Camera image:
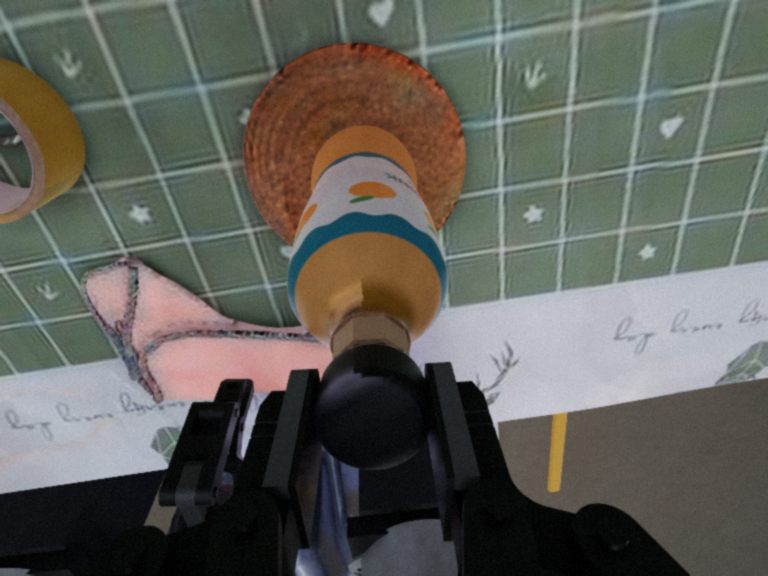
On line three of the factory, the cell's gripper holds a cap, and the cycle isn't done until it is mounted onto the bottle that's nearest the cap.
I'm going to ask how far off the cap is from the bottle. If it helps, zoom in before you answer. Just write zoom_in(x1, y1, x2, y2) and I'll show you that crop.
zoom_in(260, 290, 460, 490)
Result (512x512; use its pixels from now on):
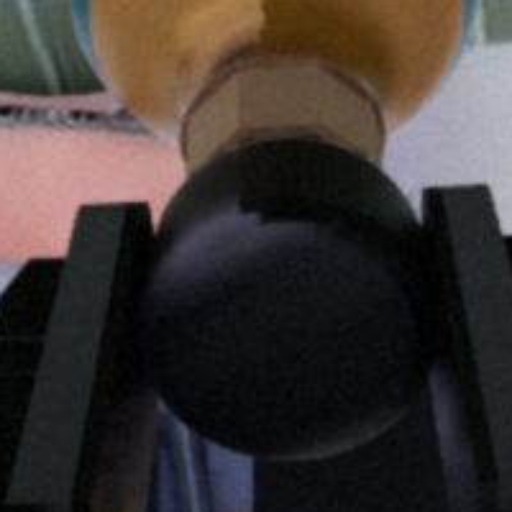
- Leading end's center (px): (288, 250)
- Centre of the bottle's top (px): (284, 204)
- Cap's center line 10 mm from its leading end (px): (289, 301)
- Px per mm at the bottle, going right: 8.5
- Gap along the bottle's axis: 8 mm
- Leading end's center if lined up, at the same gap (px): (286, 252)
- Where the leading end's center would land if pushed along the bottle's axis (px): (286, 202)

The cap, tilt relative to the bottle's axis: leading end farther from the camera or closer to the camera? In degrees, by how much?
13 degrees farther

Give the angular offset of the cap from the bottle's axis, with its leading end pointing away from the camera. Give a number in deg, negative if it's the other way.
13

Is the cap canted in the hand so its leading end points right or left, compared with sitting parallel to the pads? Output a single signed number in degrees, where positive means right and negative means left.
-1

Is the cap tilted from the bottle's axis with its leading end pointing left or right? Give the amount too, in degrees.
1 degree right

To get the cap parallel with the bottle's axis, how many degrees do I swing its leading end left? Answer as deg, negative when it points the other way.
1

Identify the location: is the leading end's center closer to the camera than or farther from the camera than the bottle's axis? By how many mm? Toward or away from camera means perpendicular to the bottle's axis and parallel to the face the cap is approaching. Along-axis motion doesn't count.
0 mm

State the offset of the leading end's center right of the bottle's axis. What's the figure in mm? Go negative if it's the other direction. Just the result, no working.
0

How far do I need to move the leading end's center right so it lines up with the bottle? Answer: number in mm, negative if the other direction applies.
0
